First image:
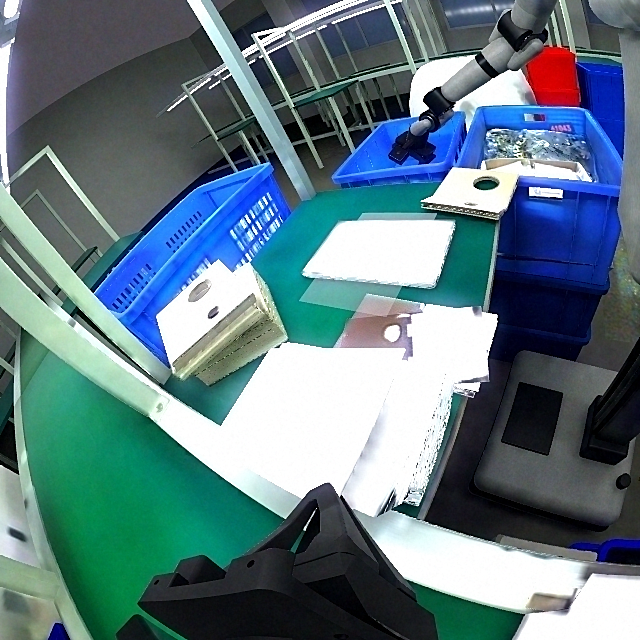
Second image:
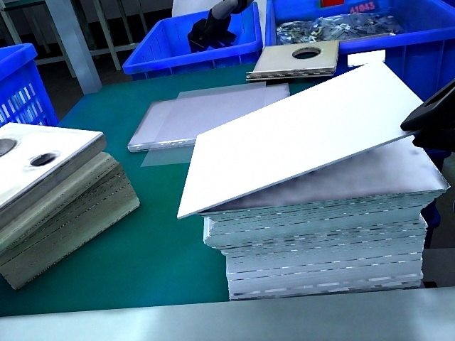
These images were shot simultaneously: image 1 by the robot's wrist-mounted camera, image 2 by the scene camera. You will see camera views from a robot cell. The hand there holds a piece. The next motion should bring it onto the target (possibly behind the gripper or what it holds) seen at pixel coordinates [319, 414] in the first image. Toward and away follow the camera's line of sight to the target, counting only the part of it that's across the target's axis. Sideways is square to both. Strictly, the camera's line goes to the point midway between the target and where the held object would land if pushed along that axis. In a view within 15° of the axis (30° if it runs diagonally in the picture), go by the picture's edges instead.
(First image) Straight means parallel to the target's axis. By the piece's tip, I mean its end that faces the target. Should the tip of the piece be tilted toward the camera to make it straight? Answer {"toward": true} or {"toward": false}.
{"toward": false}

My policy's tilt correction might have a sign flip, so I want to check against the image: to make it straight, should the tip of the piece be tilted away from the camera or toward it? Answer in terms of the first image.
The tip should be tilted away from the camera.

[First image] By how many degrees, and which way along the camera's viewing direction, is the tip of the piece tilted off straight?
15° toward the camera

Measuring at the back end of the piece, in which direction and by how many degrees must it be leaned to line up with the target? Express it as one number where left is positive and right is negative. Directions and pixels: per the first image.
-3°

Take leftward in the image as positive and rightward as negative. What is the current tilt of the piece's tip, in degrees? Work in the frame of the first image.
-3°

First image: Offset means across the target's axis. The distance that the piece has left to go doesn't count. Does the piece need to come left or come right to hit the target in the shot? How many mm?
Right, 11.8 mm
